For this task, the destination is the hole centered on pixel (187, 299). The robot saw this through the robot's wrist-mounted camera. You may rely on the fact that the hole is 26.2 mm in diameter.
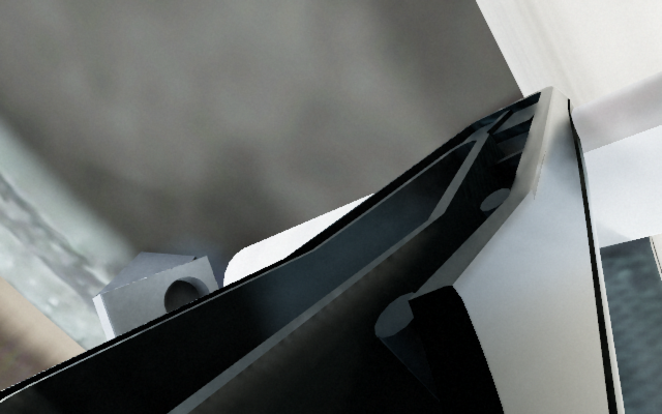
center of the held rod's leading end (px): (262, 285)
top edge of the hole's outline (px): (189, 276)
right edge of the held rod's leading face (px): (298, 287)
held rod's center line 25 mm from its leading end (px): (306, 270)
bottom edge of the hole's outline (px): (186, 323)
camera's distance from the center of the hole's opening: 28.1 cm
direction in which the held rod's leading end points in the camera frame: [-0.55, 0.28, 0.79]
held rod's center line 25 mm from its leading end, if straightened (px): (302, 276)
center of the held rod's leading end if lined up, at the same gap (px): (313, 270)
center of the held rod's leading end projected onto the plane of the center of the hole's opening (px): (156, 309)
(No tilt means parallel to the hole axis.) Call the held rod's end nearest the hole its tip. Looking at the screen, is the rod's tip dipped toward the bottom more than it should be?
Yes
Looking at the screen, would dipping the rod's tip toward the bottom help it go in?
No
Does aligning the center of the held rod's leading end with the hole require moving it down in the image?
no
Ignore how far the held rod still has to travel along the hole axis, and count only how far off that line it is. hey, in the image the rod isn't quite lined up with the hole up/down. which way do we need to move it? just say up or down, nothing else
up
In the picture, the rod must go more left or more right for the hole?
More right
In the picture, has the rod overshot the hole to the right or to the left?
It has overshot to the left.
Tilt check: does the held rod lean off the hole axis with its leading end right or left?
left
